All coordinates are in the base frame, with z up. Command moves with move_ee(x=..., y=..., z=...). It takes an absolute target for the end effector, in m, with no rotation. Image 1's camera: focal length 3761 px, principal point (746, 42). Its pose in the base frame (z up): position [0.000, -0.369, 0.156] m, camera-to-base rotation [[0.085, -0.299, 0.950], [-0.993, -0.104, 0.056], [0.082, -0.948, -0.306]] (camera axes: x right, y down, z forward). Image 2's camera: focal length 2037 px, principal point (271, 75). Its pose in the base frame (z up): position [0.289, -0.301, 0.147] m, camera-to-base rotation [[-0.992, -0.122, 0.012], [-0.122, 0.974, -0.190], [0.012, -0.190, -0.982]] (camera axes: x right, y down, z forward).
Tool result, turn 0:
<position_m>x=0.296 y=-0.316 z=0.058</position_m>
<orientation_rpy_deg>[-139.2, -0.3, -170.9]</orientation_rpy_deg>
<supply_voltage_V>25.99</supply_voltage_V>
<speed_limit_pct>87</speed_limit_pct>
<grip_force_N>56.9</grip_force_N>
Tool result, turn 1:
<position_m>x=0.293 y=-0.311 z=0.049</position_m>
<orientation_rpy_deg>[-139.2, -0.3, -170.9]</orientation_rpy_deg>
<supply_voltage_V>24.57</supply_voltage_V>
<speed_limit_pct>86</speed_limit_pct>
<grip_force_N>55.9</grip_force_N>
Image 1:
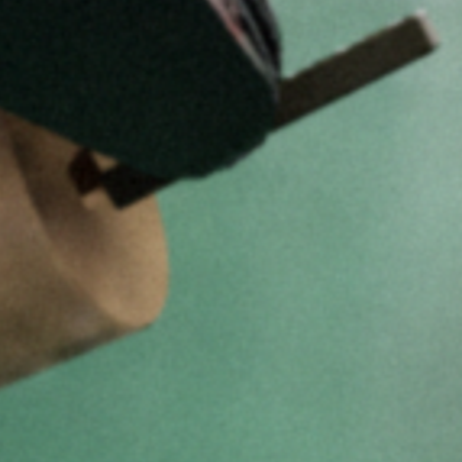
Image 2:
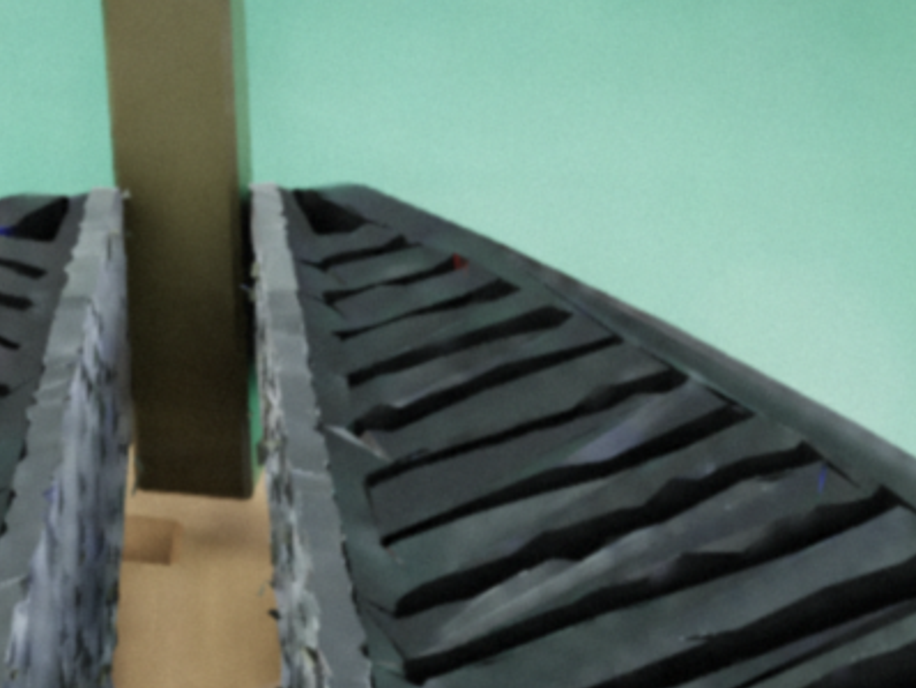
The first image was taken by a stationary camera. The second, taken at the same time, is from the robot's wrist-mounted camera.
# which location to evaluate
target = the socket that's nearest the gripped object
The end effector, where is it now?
x=0.293 y=-0.311 z=0.049

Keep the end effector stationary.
move_ee(x=0.293, y=-0.311, z=0.049)

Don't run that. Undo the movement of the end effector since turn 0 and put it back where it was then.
move_ee(x=0.296, y=-0.316, z=0.058)

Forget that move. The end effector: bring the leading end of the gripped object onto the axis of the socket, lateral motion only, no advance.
move_ee(x=0.297, y=-0.311, z=0.050)
